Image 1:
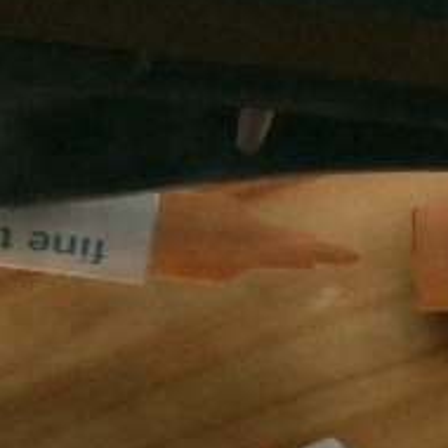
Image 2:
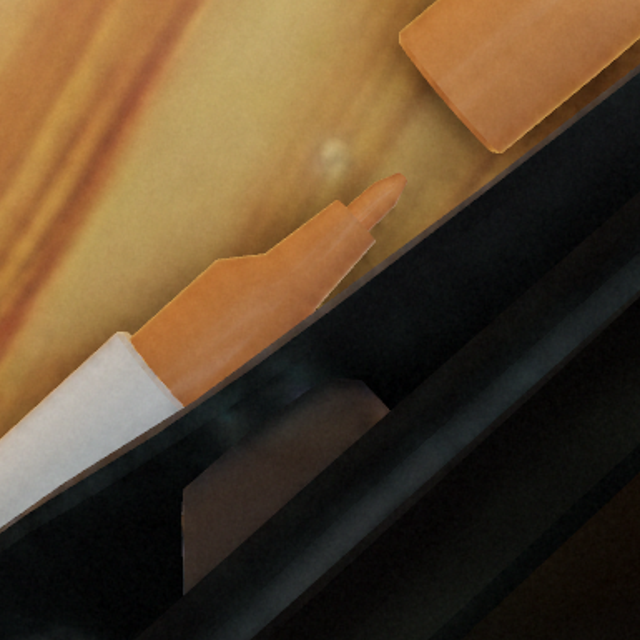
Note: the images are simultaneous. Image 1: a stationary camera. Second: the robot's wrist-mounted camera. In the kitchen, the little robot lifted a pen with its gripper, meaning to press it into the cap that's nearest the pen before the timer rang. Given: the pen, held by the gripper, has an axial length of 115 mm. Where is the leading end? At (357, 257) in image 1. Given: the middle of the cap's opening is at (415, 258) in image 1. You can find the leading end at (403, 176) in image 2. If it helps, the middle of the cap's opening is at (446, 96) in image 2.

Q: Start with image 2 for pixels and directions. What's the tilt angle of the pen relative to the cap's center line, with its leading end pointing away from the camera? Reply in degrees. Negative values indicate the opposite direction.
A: 12

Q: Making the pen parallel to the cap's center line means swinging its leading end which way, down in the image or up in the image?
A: Down

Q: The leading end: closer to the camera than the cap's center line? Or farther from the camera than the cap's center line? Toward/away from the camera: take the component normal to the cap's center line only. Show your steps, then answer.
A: Image 2: leading end at (403, 176), cap at (446, 96)
Image 1: leading end at (357, 257), cap at (415, 258)
Let g be the gap along the axis, d the offset away from image 2's camera, and s the offset downward in image 2
s ≈ 2.7 mm
In image 2 it looks 6.6 mm out along the axis: 1.0 g - 0.07 d = 6.6
In image 1 it looks -0.3 mm across the axis (down is positive): 0.87 d + 0.49 s = -0.3
Solving: g = 6.5 mm, d = -1.9 mm
So: Closer
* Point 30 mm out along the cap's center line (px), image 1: (160, 267)
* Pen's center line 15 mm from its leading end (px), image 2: (261, 308)
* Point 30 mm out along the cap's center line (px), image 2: (162, 334)
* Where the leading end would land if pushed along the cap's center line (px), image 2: (467, 123)
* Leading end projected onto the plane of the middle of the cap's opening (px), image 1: (413, 255)

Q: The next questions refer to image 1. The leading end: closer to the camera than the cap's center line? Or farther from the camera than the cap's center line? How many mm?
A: 3.2 mm closer

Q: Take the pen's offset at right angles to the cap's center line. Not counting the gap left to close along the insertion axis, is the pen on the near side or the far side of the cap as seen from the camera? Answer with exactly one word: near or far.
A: near
